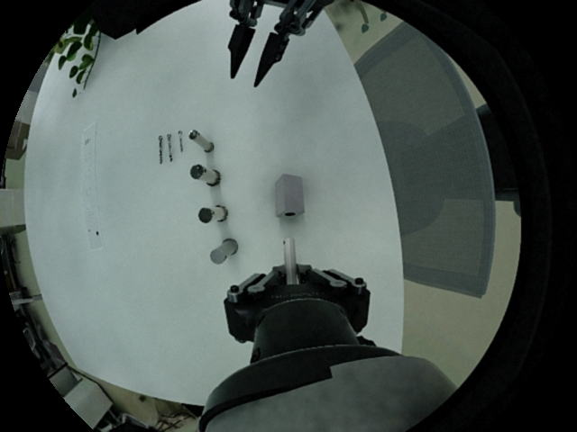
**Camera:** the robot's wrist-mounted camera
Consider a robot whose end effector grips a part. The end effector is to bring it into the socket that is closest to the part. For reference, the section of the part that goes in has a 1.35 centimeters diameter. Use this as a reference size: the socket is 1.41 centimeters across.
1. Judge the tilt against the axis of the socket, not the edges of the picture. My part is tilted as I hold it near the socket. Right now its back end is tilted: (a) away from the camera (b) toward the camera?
b
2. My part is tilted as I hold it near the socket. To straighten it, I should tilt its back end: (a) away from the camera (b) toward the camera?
a
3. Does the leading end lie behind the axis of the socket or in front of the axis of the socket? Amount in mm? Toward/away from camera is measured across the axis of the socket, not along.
Unclear from this view: somewhere between 10.0 mm in front and 8.0 mm behind. I'd look again from closer, or from another side.
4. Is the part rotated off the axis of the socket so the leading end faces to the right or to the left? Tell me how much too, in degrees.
1° left
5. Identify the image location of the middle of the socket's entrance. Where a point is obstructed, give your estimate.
[290, 214]
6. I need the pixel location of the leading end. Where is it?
[289, 240]
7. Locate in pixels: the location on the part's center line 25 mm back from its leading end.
[290, 260]
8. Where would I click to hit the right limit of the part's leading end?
[294, 239]
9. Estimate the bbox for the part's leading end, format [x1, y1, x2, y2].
[283, 237, 294, 242]
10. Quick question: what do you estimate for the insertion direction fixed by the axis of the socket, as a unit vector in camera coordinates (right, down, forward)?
[-0.04, -0.95, 0.30]
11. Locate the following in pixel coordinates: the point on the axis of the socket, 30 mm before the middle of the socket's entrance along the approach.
[291, 237]
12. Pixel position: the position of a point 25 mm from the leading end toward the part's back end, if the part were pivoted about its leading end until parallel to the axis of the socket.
[289, 260]
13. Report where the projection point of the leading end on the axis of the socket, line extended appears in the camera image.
[291, 240]
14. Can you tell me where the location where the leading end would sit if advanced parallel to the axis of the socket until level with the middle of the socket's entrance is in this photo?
[287, 213]
